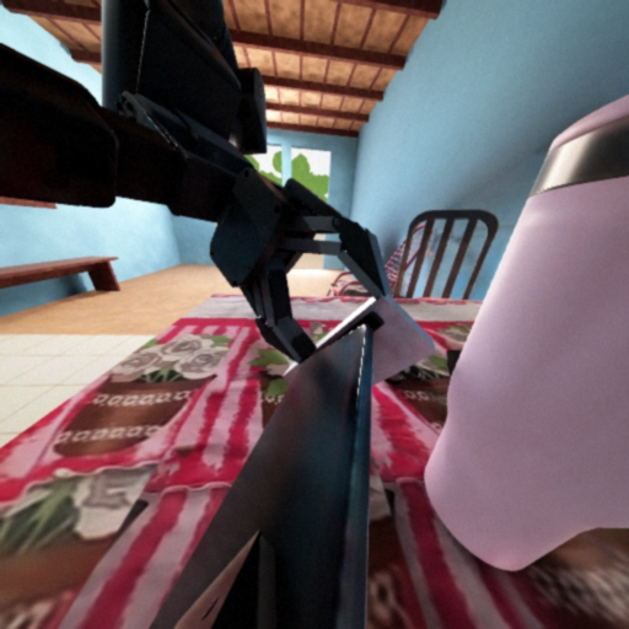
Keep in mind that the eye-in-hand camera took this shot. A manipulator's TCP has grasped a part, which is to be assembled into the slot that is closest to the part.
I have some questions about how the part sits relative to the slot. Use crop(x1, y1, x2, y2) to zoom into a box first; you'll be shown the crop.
crop(130, 220, 500, 590)
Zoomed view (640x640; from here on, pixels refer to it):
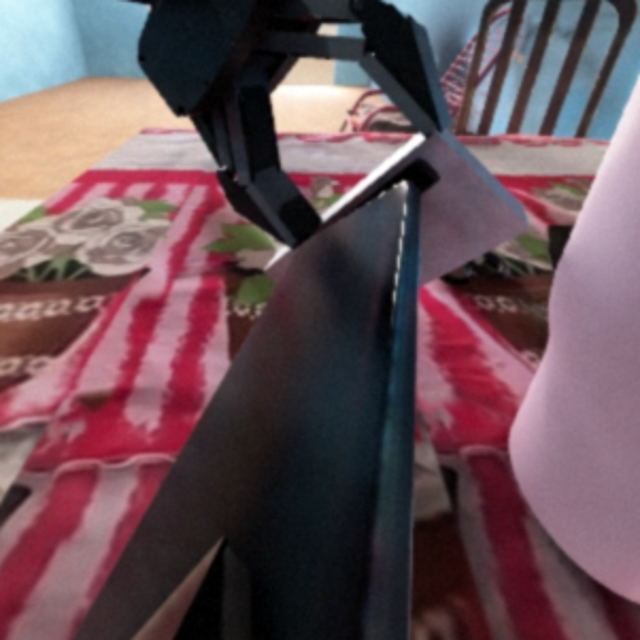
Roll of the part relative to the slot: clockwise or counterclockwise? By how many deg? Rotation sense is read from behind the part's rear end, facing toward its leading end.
clockwise, 6.6°
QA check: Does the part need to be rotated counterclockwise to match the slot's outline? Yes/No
Yes
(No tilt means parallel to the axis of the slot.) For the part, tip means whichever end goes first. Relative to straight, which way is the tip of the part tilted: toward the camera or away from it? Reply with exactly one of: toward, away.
away
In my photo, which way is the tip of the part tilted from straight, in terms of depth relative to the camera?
Away from the camera
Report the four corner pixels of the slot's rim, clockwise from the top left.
[309, 244], [415, 160], [437, 183], [326, 261]
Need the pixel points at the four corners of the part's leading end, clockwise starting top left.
[305, 240], [404, 179], [414, 191], [314, 250]
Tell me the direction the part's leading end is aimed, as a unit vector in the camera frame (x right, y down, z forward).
[0.29, -0.36, 0.88]
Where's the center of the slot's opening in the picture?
[365, 217]
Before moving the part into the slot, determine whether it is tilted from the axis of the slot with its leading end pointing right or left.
left
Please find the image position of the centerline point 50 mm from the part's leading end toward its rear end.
[330, 284]
